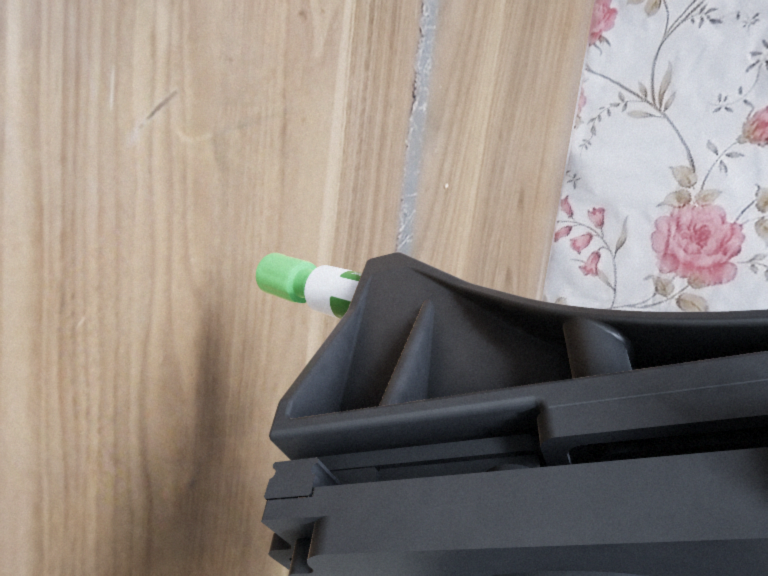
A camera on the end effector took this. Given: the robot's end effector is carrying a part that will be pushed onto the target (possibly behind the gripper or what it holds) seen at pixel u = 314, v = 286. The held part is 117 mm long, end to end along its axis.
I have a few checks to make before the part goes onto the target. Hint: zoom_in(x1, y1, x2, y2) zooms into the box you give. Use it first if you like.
zoom_in(260, 250, 360, 350)
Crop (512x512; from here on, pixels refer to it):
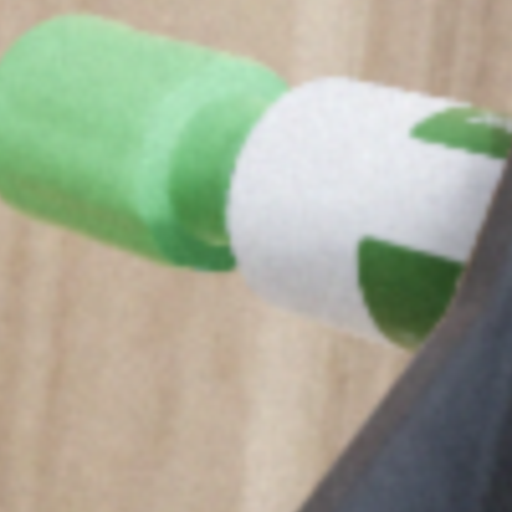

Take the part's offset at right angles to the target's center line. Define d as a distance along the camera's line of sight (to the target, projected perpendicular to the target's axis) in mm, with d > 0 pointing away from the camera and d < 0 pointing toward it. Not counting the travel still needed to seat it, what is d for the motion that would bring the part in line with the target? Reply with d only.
3.2

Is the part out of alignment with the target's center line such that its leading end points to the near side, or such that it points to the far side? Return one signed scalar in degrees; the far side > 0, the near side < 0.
0

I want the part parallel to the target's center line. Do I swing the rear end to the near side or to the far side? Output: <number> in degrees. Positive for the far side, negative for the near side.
0
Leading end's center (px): [318, 196]
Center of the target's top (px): [280, 185]
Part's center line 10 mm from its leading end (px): [413, 221]
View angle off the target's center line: 41°
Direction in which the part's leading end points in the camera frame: [-0.73, -0.17, 0.66]
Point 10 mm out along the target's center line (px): [368, 212]
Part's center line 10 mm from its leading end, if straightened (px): [411, 225]
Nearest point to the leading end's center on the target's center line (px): [350, 206]
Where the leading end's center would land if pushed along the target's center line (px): [248, 174]
